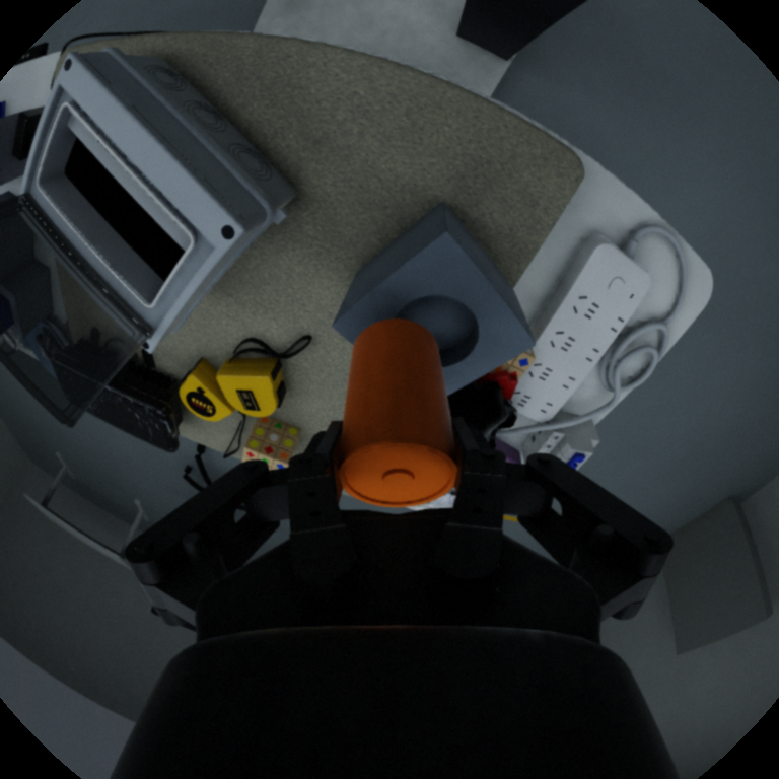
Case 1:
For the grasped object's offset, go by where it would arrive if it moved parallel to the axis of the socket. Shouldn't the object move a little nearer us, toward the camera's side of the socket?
Yes
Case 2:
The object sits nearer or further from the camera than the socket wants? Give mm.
Further, 1.9 mm.
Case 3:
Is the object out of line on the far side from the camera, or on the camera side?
On the far side from the camera, 1.9 mm.
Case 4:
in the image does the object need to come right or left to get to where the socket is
right
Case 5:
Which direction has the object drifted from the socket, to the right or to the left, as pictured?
It has drifted to the left.
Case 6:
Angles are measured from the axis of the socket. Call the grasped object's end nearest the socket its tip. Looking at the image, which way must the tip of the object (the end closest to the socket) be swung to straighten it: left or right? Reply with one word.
right
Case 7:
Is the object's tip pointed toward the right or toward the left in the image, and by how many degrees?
Toward the left, 6°
